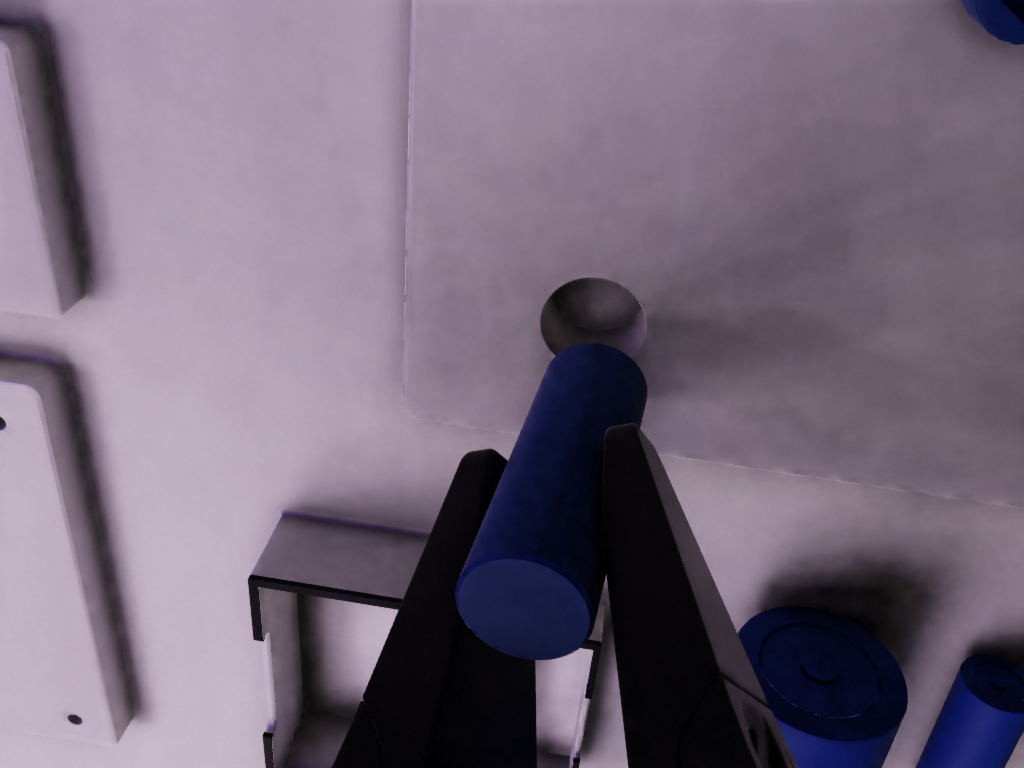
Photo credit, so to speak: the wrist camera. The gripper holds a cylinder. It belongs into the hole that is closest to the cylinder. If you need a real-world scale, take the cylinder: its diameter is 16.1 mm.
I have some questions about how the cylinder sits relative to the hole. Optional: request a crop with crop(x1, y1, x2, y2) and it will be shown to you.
crop(280, 150, 850, 720)
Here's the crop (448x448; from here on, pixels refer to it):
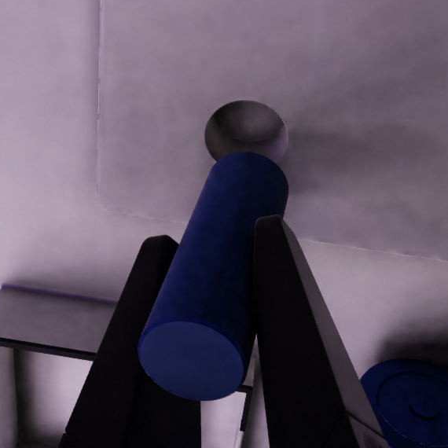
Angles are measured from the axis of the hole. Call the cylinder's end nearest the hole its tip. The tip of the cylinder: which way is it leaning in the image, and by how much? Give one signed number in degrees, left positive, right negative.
-6°
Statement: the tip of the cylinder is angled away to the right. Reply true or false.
true
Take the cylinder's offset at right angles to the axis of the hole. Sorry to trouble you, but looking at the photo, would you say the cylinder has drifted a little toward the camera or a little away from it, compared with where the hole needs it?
away
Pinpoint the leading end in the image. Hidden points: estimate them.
(248, 186)
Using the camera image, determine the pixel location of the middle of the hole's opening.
(246, 138)
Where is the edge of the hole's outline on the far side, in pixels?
(241, 173)
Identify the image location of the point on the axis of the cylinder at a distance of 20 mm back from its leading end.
(229, 245)
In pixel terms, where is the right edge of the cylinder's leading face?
(288, 194)
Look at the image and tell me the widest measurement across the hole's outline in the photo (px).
82
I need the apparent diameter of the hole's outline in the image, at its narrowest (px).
72
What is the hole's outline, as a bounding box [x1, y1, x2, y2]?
[205, 100, 287, 173]
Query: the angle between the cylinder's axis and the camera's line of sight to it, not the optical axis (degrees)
32
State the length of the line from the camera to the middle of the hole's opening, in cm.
15.6 cm
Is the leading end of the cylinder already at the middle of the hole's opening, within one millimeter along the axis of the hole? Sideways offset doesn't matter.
No
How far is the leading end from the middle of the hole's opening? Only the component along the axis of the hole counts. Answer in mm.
11 mm
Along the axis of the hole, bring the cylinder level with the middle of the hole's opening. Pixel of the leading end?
(251, 159)
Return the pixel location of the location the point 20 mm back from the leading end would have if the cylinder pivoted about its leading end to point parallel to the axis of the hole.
(240, 247)
